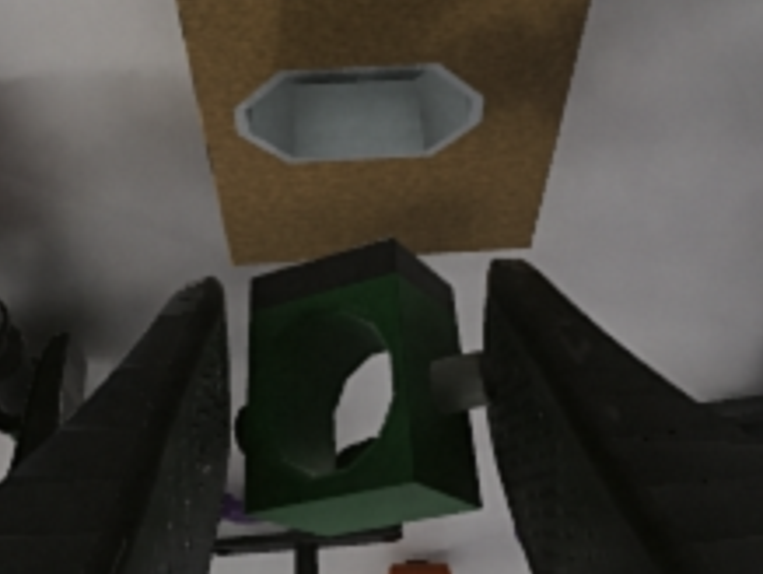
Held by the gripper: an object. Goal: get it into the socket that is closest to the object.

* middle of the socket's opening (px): [359, 116]
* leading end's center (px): [354, 280]
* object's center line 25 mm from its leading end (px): [365, 488]
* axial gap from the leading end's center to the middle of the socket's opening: 28 mm
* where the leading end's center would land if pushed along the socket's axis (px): [345, 117]
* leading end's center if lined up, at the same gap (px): [370, 278]
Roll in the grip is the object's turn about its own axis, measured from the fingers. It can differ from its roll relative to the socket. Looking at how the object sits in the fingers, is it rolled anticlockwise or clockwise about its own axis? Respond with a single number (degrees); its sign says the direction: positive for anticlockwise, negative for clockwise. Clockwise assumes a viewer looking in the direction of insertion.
28
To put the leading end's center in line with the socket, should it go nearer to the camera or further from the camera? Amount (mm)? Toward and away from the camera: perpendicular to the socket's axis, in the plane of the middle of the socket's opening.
0 mm
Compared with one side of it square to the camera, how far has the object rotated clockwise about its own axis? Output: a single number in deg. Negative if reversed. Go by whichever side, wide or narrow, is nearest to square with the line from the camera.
-27
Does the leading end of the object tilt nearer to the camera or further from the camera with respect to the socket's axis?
nearer
